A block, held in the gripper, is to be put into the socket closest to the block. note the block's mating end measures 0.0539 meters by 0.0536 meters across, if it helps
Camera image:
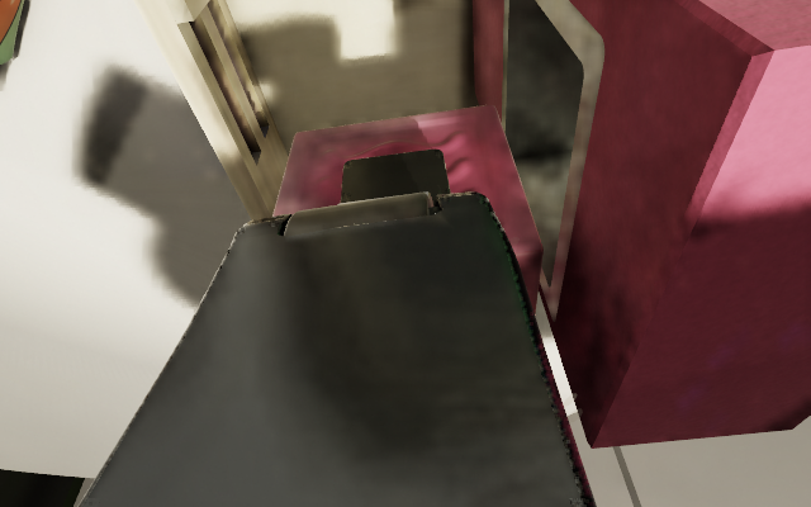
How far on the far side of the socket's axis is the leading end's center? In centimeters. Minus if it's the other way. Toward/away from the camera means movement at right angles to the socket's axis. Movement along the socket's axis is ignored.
0.47

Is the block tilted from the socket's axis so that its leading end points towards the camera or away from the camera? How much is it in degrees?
Towards, 1°

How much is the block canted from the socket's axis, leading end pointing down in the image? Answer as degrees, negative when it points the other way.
1
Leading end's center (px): (513, 245)
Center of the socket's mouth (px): (530, 130)
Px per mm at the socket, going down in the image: 4.2
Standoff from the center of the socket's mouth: 0.62 cm
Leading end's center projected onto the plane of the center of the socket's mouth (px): (537, 242)
